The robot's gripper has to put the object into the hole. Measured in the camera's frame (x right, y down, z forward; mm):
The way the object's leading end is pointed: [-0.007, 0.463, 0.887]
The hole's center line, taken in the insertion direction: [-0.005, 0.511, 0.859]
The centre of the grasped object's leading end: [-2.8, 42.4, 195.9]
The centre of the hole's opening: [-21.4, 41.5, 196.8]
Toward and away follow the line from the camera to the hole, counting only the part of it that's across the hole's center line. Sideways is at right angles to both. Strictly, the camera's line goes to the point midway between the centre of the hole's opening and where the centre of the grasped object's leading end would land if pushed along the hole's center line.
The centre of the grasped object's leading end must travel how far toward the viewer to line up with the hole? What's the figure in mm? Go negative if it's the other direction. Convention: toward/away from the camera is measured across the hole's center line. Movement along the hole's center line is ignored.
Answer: -4
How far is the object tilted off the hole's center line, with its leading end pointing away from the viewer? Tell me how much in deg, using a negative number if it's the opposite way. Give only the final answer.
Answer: 3
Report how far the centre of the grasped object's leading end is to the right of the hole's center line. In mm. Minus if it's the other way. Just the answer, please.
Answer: 18
